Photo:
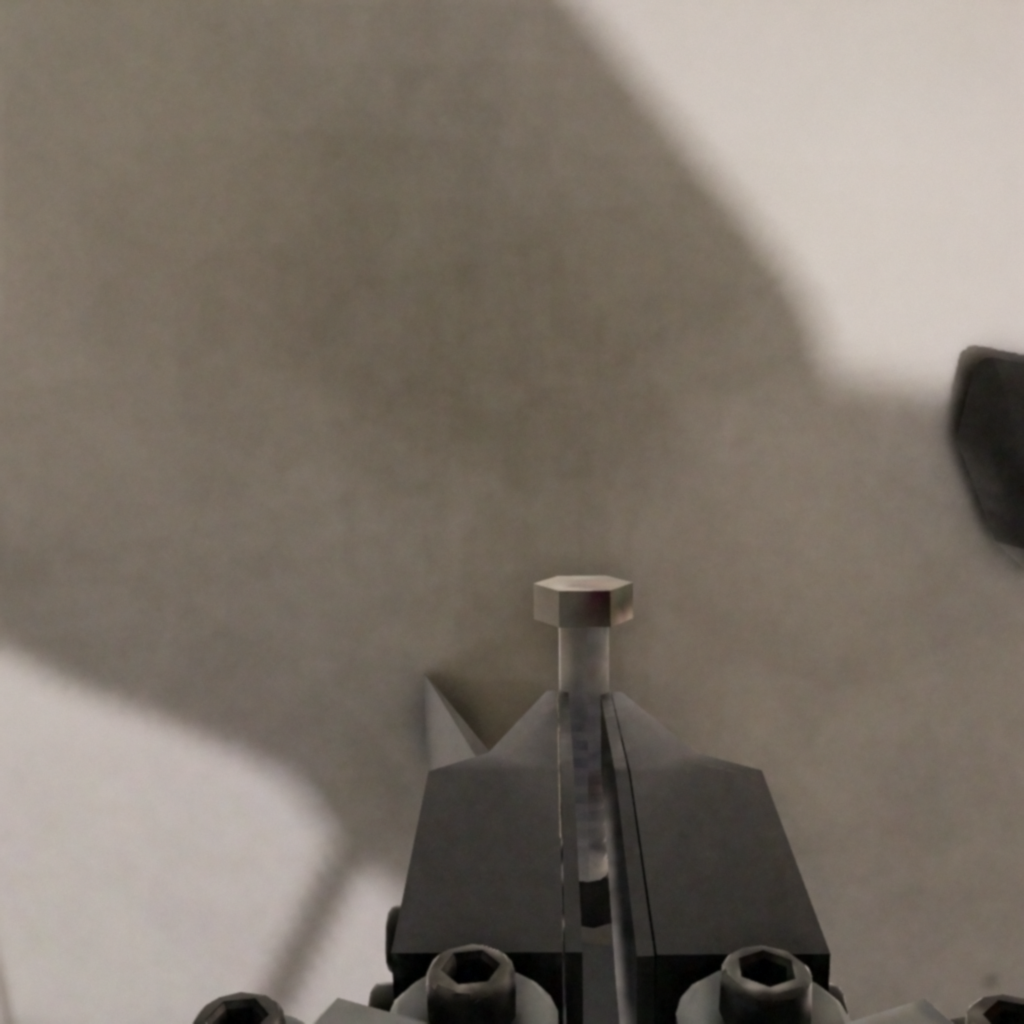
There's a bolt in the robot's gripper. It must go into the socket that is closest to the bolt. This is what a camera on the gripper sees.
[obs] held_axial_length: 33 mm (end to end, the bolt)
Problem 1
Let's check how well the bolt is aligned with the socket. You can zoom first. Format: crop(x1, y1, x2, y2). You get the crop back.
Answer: crop(410, 600, 800, 990)
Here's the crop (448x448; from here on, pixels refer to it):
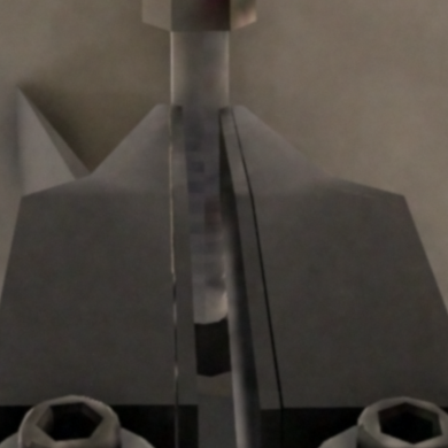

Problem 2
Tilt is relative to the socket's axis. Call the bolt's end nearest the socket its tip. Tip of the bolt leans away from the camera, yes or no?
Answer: No

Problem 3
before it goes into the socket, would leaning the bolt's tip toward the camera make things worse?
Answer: yes

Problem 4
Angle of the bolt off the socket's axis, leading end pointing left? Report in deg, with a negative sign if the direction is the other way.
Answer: -1

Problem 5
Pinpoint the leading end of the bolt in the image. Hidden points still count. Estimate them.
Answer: (201, 313)

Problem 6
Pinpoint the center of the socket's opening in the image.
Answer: (204, 344)

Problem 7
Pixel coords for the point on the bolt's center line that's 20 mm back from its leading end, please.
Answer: (200, 116)

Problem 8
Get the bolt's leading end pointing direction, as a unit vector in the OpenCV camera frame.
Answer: [0.01, 0.99, 0.11]

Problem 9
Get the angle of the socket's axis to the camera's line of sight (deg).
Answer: 50

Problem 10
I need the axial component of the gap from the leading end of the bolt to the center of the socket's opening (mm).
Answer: 4.0

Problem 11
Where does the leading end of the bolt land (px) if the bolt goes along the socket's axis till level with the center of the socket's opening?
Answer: (201, 346)

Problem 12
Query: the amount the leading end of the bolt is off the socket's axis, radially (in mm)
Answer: 0.4
